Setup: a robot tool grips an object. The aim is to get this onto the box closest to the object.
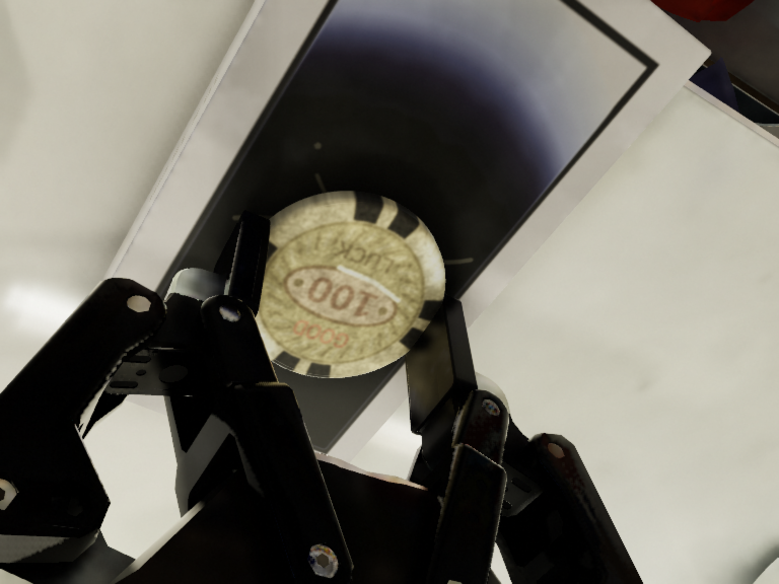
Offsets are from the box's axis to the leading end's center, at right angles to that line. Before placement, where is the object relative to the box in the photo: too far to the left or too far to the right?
It's too far to the left.
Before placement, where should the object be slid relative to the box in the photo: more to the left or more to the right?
It should be slid more to the right.
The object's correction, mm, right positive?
5 mm
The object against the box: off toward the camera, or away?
away
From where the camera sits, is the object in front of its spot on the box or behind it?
behind
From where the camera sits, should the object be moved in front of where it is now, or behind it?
in front
